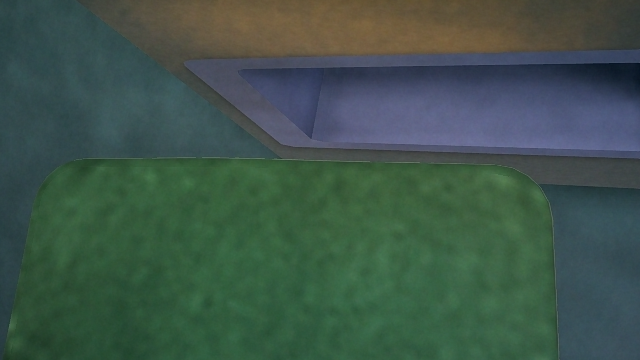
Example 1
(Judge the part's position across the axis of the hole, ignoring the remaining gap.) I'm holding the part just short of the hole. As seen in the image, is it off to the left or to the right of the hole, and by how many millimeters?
To the left, 26.0 mm

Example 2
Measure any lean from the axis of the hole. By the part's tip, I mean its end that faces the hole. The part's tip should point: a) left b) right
b

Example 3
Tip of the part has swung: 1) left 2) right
1

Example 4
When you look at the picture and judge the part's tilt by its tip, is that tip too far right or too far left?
The tip is too far left.
